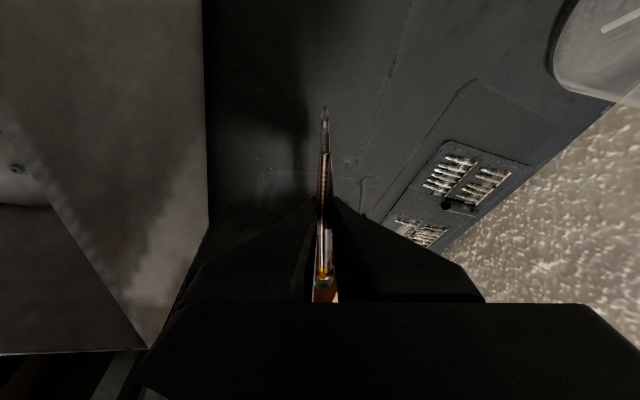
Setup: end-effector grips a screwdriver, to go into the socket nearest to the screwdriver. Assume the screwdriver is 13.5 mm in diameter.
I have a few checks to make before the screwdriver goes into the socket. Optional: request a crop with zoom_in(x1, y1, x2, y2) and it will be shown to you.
zoom_in(270, 210, 370, 310)
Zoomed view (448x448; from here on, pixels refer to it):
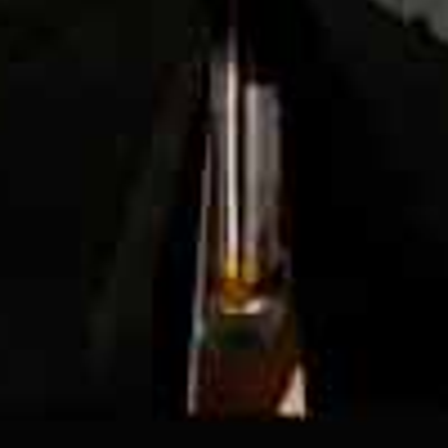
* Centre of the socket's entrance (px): (235, 305)
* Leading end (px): (245, 280)
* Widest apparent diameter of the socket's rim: 90 px
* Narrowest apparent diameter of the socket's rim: 86 px
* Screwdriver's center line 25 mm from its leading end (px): (245, 171)
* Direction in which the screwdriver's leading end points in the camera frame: [0.01, 0.83, 0.55]
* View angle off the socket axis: 28°
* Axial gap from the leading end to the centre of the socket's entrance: 4.8 mm
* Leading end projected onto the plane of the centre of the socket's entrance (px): (245, 296)
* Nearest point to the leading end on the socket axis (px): (235, 290)
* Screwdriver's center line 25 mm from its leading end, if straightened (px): (243, 188)

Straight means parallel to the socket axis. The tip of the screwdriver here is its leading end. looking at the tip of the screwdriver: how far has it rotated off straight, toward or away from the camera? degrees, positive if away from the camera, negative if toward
-6°

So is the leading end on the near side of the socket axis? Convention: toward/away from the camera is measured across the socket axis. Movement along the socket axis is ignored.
No
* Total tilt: 7°
